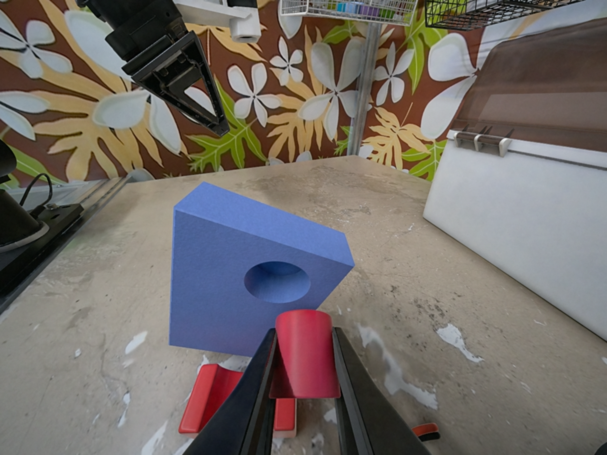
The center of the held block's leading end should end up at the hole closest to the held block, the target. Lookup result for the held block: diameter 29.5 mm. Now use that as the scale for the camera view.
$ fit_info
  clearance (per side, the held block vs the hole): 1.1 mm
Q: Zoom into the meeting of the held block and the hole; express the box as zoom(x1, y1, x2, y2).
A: zoom(200, 200, 400, 400)
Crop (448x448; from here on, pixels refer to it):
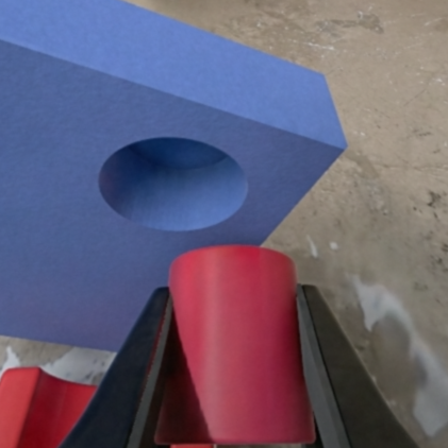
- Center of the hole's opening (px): (173, 189)

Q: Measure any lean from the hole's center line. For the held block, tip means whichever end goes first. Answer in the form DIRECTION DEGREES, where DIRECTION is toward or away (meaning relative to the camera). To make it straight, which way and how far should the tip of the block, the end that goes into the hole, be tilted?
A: away 11
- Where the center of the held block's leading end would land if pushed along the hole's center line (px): (232, 243)
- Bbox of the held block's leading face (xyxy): [170, 243, 296, 284]

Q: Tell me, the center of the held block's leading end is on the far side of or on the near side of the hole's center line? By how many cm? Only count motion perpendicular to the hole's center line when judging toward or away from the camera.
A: Far side, 2.1 cm

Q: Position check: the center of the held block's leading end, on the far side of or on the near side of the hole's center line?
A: Far side
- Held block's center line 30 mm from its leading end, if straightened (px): (236, 436)
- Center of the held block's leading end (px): (233, 266)
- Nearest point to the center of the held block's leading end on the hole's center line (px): (171, 211)
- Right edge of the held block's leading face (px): (295, 267)

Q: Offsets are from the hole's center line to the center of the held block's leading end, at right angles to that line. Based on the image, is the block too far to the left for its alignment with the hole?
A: No

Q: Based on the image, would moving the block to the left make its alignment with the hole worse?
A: No
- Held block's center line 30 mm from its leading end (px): (235, 441)
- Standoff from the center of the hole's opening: 0.6 cm
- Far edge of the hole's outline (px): (175, 231)
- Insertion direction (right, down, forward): [-0.02, -0.58, 0.81]
